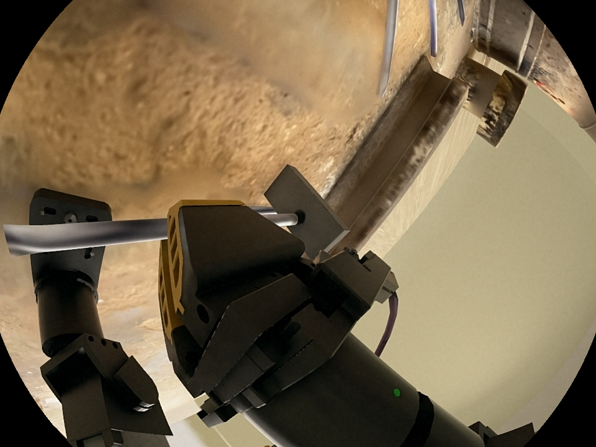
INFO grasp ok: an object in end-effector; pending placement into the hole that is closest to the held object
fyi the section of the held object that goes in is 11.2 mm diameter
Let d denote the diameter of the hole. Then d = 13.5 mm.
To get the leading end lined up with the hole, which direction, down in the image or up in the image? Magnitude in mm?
up, 2.4 mm

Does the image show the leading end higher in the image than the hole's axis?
no

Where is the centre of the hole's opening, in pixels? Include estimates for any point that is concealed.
(299, 217)

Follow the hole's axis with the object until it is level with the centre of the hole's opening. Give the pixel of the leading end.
(299, 219)

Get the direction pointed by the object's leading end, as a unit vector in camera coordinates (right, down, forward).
[0.52, -0.05, 0.85]

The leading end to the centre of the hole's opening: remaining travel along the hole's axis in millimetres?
10.4 mm

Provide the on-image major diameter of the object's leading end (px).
12 px

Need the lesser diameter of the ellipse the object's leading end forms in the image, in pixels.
10 px

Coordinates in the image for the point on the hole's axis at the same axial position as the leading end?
(293, 216)

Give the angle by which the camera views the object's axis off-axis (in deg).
32.9°

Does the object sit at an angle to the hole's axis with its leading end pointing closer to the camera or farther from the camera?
farther

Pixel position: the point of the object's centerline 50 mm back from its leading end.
(258, 221)

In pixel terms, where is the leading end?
(293, 219)

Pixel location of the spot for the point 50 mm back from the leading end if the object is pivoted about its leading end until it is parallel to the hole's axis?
(257, 216)
